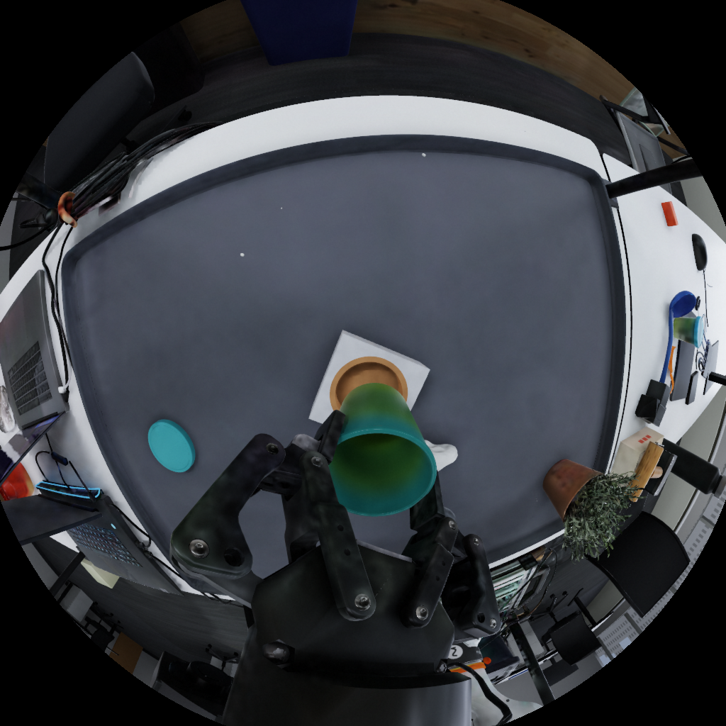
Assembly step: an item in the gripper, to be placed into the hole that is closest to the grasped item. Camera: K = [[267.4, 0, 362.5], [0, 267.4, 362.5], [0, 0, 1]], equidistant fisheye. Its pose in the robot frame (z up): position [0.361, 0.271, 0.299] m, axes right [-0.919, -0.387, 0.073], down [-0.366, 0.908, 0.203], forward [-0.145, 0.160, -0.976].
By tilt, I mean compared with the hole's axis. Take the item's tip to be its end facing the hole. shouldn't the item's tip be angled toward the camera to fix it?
no
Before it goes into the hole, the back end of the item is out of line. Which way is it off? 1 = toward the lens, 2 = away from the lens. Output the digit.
2
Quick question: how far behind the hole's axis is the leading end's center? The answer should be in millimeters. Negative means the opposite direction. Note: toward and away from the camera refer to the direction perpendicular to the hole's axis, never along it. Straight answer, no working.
4.8
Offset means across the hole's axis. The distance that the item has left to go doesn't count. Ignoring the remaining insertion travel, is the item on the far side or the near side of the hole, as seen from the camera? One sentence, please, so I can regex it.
It is on the far side.
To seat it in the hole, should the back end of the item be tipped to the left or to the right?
right
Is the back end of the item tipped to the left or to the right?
left
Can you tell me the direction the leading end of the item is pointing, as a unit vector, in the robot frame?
[-0.04, -0.14, -0.99]
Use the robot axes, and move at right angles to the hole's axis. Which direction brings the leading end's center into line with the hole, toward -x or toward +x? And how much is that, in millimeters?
+x, 2.9 mm
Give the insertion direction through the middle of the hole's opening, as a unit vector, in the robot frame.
[0.00, 0.00, -1.00]
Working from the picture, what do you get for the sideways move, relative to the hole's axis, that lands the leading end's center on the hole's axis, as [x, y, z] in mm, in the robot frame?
[2.9, -3.8, 0.0]
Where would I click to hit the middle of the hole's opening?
(369, 395)
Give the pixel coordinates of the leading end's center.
(374, 412)
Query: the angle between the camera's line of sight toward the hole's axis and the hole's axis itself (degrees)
19°
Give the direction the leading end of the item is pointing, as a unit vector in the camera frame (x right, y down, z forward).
[0.02, -0.31, 0.95]
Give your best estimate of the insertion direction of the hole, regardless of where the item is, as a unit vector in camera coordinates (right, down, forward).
[-0.07, -0.20, 0.98]
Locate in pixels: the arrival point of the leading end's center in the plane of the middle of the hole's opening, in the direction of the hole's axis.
(370, 400)
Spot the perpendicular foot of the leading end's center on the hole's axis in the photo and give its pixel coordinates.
(372, 406)
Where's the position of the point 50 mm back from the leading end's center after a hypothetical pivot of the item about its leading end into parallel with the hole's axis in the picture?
(383, 442)
